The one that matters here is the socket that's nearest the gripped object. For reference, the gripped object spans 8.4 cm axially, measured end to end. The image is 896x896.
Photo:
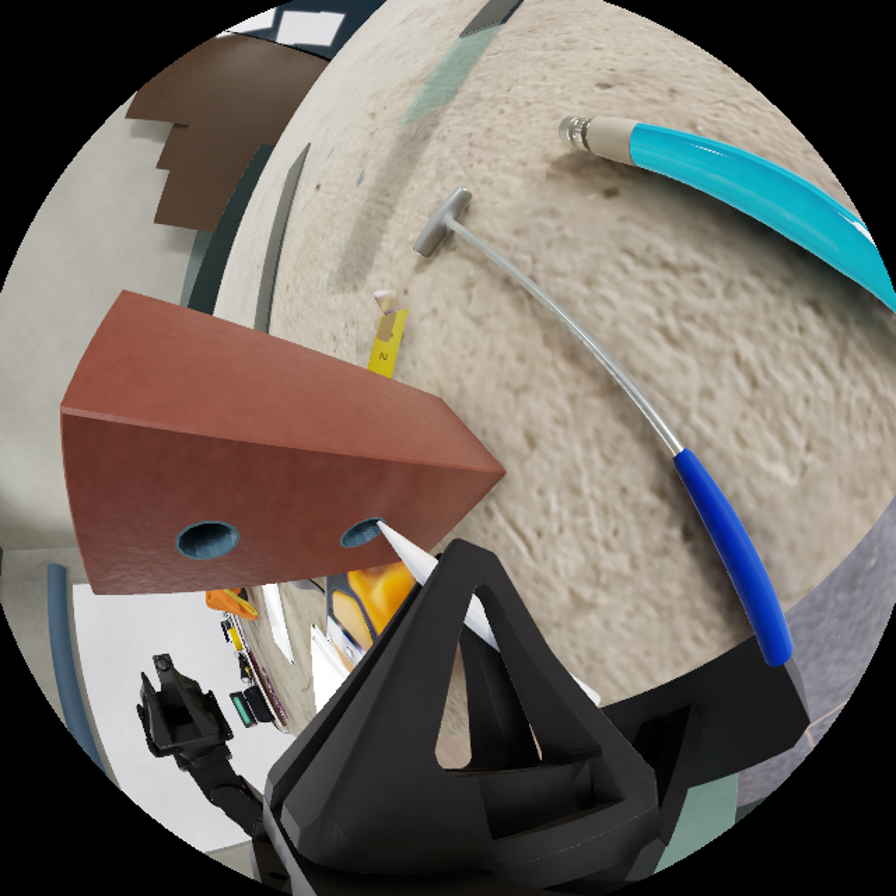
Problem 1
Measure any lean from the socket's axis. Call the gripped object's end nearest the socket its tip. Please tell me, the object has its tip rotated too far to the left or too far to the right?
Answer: Too far to the left.
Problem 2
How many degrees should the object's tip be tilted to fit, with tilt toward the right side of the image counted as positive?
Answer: 14°
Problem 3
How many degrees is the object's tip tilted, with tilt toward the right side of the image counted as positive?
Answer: -14°
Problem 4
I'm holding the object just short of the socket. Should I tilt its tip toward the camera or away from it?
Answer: Away from the camera.
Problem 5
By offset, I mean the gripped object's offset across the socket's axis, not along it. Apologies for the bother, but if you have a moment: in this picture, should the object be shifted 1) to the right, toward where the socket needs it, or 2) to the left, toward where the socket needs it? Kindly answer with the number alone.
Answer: 2
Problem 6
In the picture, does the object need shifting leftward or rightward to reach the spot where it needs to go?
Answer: It needs shifting leftward.
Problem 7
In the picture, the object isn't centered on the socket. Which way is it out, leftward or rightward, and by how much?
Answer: Rightward, 5 mm
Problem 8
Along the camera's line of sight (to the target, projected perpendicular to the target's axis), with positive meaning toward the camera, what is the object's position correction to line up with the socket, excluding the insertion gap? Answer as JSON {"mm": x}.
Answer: {"mm": -4}
